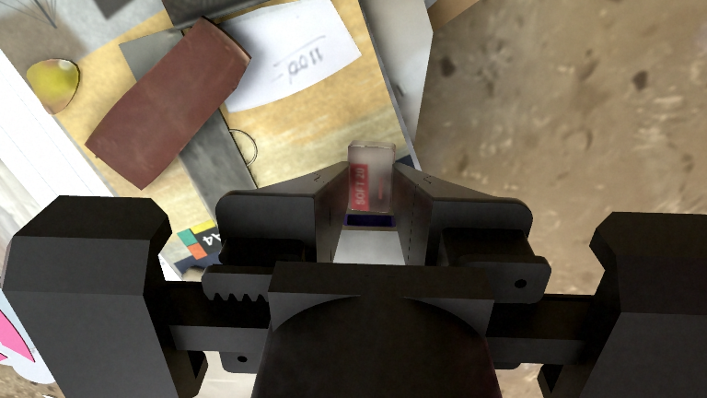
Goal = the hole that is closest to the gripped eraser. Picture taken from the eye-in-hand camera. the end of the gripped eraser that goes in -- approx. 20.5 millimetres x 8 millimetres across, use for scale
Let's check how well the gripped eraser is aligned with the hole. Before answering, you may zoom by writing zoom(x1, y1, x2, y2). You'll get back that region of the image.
zoom(290, 120, 420, 250)
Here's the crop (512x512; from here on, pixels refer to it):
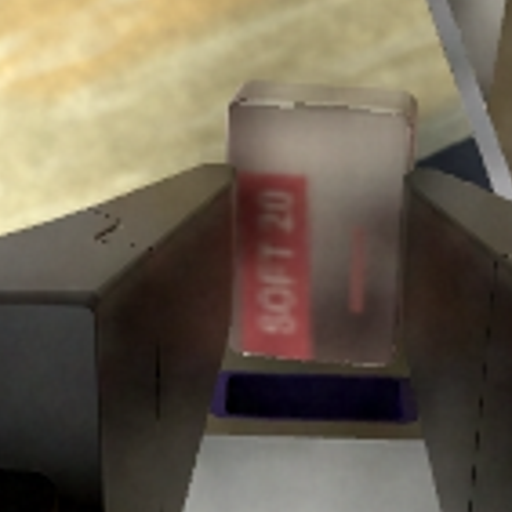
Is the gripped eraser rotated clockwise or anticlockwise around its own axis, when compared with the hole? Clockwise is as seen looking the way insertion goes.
Clockwise
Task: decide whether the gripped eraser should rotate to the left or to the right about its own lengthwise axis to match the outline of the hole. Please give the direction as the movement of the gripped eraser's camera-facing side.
Right
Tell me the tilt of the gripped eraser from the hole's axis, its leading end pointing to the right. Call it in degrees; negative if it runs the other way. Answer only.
0
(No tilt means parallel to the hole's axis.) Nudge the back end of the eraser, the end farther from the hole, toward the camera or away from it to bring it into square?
Toward the camera
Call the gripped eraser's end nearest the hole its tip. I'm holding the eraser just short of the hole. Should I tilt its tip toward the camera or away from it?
Away from the camera.
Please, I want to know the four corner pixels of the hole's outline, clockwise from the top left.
(227, 374), (400, 379), (404, 420), (224, 415)
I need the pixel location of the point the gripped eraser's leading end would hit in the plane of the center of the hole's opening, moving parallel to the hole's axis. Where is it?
(312, 397)
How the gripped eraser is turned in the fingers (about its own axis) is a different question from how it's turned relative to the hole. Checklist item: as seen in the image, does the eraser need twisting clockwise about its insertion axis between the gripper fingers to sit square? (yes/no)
No
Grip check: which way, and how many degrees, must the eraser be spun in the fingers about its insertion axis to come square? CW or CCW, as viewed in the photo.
CCW 8°
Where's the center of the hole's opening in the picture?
(314, 396)
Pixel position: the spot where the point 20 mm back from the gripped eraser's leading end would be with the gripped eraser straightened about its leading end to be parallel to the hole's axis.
(320, 198)
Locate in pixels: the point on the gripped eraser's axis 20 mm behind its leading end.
(320, 192)
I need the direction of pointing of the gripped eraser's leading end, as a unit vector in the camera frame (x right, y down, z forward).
[-0.02, 0.90, 0.44]
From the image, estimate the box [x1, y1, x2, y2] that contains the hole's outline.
[224, 374, 404, 420]
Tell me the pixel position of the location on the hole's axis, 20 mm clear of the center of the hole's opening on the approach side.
(320, 252)
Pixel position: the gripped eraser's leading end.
(314, 348)
